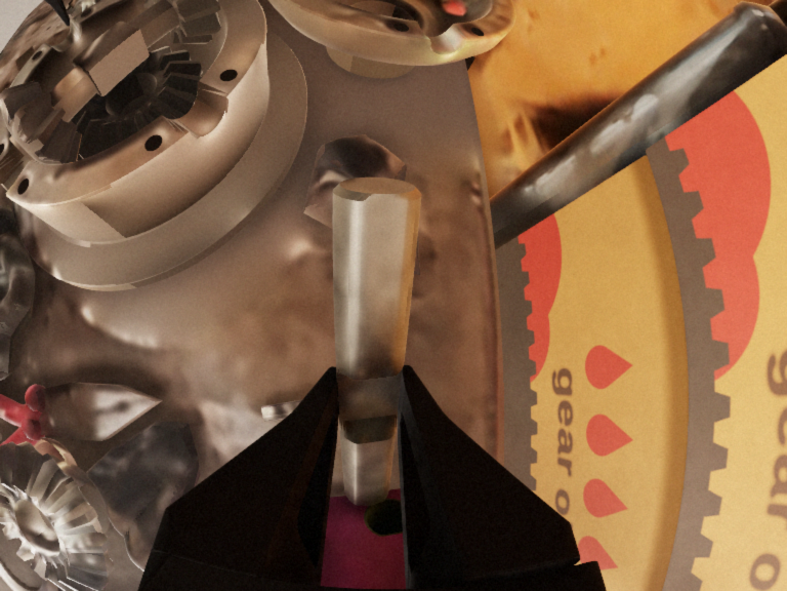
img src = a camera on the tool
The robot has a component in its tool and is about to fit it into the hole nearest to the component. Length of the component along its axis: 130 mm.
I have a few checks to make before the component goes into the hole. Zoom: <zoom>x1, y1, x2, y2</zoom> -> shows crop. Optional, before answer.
<zoom>240, 300, 490, 550</zoom>
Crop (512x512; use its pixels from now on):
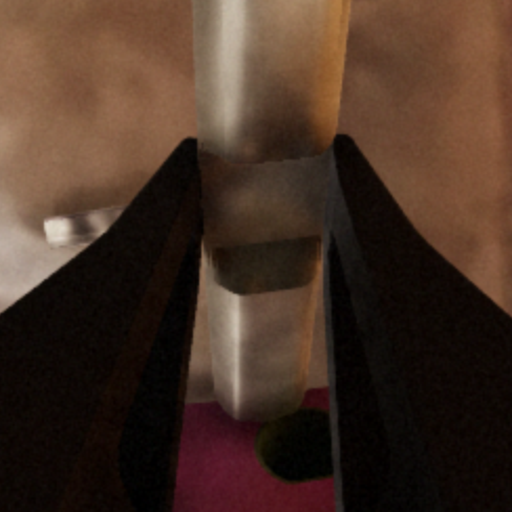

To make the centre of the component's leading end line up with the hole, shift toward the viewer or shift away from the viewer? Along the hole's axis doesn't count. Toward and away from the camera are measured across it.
toward

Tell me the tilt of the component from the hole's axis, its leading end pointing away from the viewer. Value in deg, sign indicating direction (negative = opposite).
12

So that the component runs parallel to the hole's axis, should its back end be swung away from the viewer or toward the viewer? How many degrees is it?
12° away

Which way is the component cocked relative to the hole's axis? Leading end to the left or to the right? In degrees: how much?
1° left

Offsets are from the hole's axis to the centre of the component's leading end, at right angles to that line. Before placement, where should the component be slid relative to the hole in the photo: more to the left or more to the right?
It should be slid more to the right.

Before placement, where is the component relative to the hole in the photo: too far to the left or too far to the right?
It's too far to the left.
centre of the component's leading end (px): (259, 388)
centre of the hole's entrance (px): (307, 445)
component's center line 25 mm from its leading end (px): (260, 330)
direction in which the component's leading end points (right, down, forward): [-0.07, 0.86, 0.51]
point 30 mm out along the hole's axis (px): (316, 354)
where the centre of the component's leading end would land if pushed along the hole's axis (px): (259, 398)
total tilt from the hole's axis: 12°
